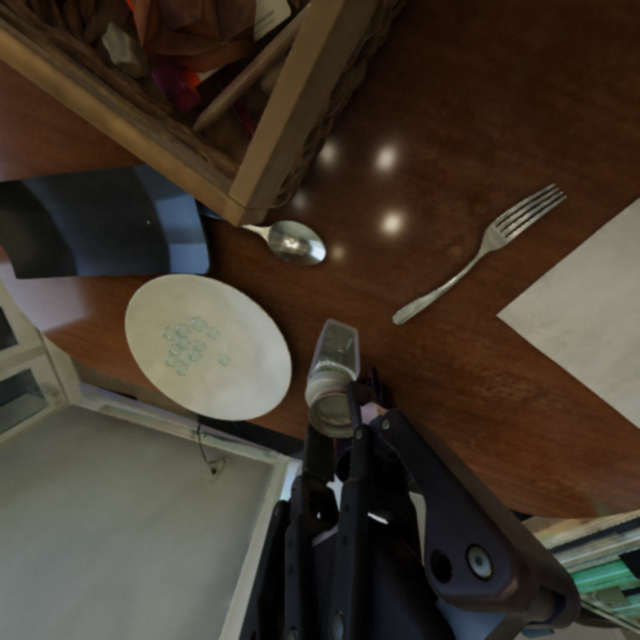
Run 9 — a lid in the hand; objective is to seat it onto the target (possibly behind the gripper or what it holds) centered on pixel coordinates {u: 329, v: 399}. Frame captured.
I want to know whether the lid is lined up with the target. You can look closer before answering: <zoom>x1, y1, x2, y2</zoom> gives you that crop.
<zoom>280, 330, 420, 470</zoom>
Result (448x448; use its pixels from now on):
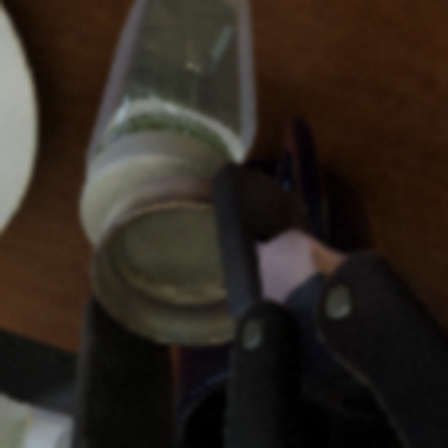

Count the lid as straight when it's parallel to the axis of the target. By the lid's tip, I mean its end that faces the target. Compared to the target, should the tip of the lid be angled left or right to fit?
Right.

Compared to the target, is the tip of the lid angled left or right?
Left.

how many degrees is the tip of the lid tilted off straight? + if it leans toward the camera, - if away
-2°
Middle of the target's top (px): [158, 222]
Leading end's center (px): [186, 241]
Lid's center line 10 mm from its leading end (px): [186, 274]
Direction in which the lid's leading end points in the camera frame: [0.08, -0.39, 0.92]
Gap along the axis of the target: 6.3 mm
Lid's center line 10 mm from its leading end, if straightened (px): [184, 275]
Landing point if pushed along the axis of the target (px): [188, 221]
